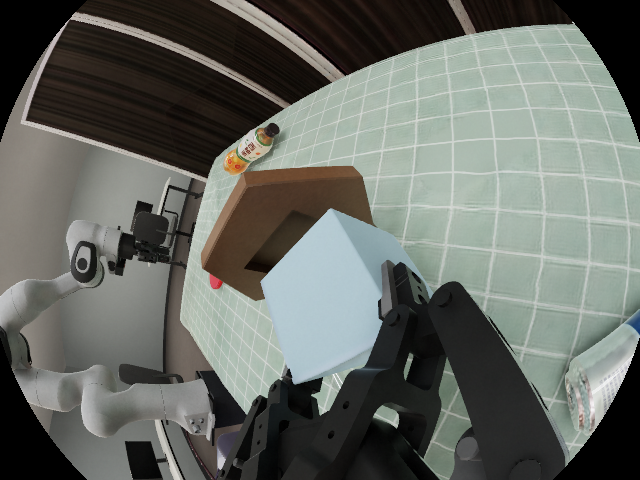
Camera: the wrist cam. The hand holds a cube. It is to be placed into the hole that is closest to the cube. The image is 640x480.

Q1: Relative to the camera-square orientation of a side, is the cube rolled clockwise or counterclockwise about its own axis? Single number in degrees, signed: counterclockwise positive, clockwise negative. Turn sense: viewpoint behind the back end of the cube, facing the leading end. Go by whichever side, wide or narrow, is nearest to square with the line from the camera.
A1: 34
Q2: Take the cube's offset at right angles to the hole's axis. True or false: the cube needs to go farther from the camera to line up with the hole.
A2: True
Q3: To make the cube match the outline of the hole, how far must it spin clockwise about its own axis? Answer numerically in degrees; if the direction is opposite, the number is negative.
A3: 1
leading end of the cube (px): (329, 258)
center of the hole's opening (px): (298, 251)
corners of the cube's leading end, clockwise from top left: (323, 204), (393, 234), (332, 289), (257, 284)
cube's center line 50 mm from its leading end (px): (362, 325)
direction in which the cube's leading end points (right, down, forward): [-0.36, -0.73, 0.58]
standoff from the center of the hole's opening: 36.2 mm
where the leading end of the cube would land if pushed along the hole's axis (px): (310, 222)
